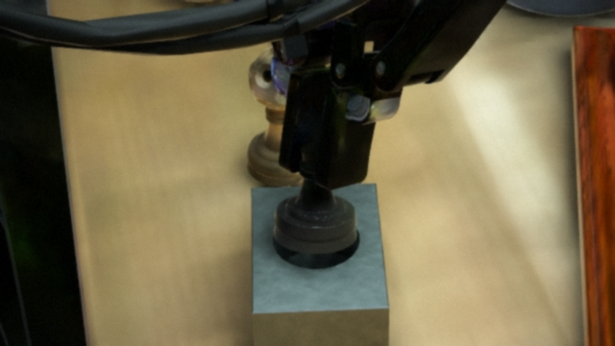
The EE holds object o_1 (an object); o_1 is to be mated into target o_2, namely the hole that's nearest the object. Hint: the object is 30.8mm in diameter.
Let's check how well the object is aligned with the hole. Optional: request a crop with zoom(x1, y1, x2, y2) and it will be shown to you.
zoom(210, 130, 400, 320)
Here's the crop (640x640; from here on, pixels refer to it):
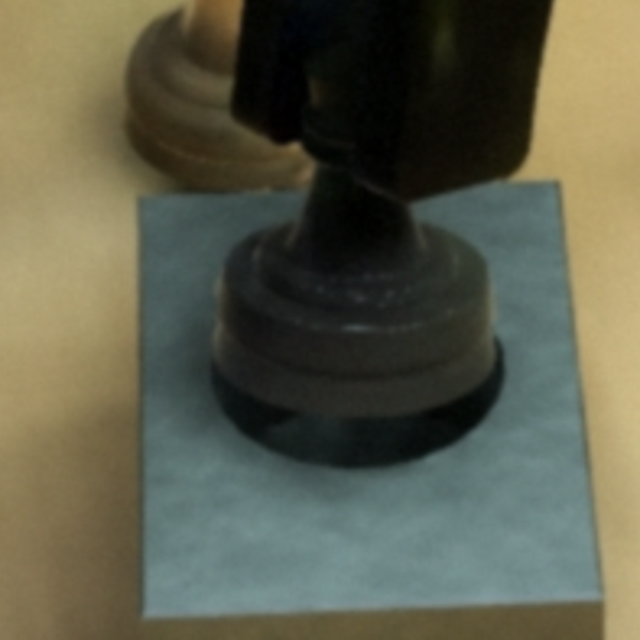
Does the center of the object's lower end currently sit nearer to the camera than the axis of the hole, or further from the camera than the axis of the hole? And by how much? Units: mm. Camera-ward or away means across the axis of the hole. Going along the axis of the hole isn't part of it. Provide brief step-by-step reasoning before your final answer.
Lower end at (354, 350), hole at (357, 367)
Gap along the axis ≈ 4.0 mm
Pushed straight in, it lands at (354, 377)
Its miss has a component of 9.9 px nearer to the camera
Scale that way ≈ 6.1 px/mm
Offset = 9.9 / 6.1 = 1.6 mm
Answer: 1.6 mm nearer
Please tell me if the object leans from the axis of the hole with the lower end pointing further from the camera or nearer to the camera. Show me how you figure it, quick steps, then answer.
Lower end at (354, 350)
30 mm back along its center line: (359, 103)
If it were straight, that would be at (348, 141)
The difference has a component of 44.6 px further from the camera
At about 5.96 px/mm, that's 44.6 / 5.96 = 7.5 mm
Its tail end leans asin(7.5 / 30) = 14° that way, so its lower end points nearer to the camera
Answer: nearer
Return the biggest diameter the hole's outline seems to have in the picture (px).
295
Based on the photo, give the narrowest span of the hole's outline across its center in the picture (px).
198
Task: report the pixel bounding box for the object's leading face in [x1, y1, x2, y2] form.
[213, 287, 495, 417]
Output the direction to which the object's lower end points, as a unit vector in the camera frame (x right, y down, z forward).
[-0.02, 0.90, 0.43]
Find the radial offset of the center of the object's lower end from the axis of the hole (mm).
1.7
